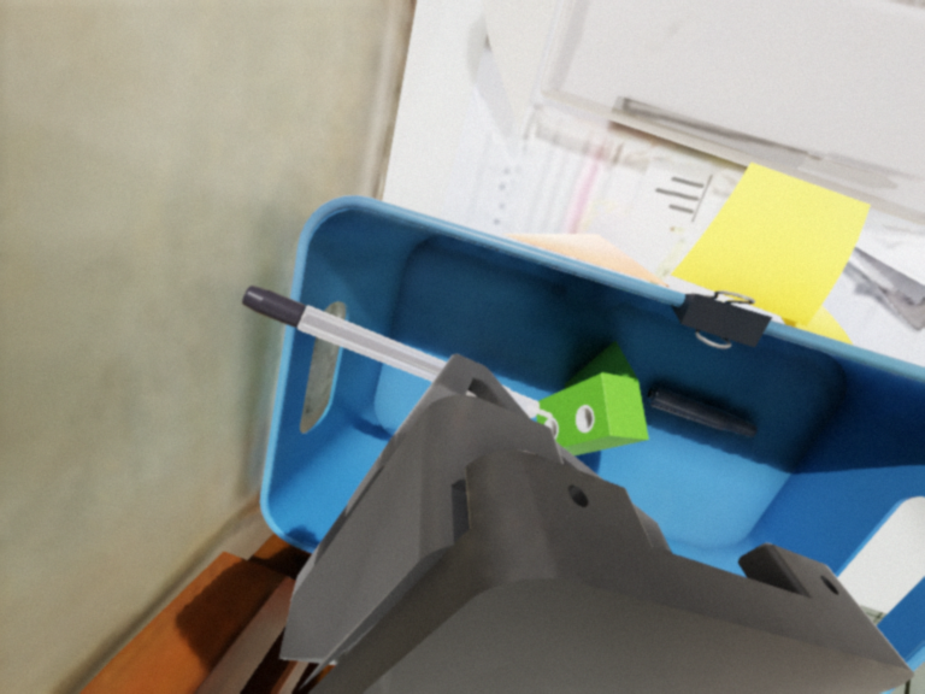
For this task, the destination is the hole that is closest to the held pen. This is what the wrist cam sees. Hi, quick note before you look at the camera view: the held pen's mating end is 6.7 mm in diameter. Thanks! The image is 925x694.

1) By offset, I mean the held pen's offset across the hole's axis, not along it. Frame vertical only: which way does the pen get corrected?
Toward the top

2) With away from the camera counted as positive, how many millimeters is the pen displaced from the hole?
-2.3 mm

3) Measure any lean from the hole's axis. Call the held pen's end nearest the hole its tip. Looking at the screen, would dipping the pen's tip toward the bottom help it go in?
No

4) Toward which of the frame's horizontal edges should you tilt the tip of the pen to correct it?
Toward the top edge

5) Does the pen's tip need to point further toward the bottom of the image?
No
